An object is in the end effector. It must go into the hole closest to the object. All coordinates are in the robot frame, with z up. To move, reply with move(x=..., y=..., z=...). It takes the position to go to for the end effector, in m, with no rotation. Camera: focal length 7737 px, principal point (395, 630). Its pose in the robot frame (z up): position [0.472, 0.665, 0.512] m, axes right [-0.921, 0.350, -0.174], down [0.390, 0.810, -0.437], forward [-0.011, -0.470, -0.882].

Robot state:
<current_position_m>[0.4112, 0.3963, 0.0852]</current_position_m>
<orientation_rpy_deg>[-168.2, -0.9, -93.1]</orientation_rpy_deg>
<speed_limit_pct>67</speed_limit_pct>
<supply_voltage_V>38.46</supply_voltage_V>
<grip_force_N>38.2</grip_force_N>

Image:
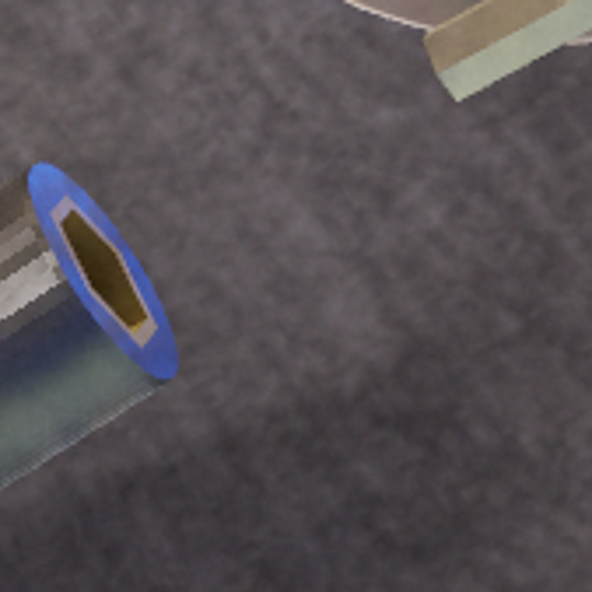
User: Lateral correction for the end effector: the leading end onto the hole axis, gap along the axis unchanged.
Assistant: move(x=0.4122, y=0.3974, z=0.0881)

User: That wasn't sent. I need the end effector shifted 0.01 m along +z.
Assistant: move(x=0.4112, y=0.3963, z=0.0952)

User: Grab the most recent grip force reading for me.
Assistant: 38.2 N
